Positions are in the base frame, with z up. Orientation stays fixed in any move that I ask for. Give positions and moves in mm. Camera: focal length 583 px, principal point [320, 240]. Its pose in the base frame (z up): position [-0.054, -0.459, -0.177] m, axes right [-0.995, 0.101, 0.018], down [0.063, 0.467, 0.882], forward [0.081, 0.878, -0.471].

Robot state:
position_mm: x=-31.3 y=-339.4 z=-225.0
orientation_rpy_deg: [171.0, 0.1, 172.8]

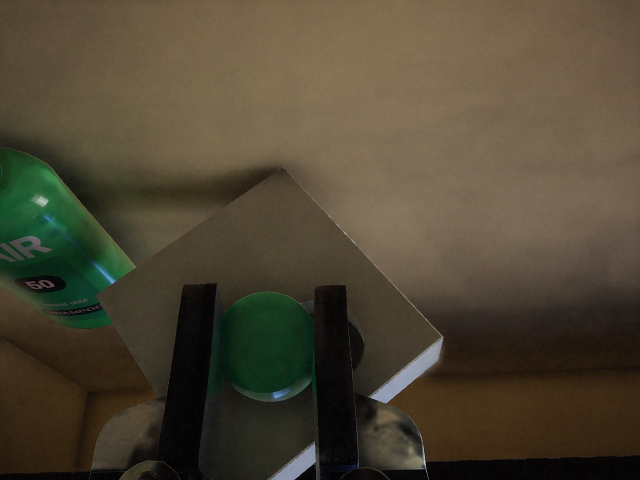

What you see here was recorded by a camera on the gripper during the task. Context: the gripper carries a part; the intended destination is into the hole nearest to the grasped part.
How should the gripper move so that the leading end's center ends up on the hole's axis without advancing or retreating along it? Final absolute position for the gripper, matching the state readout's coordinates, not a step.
x=-40.9 y=-339.4 z=-230.5
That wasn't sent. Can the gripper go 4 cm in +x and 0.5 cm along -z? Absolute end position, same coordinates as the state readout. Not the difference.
x=8.7 y=-339.4 z=-230.0
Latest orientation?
[171.0, 0.1, 172.8]
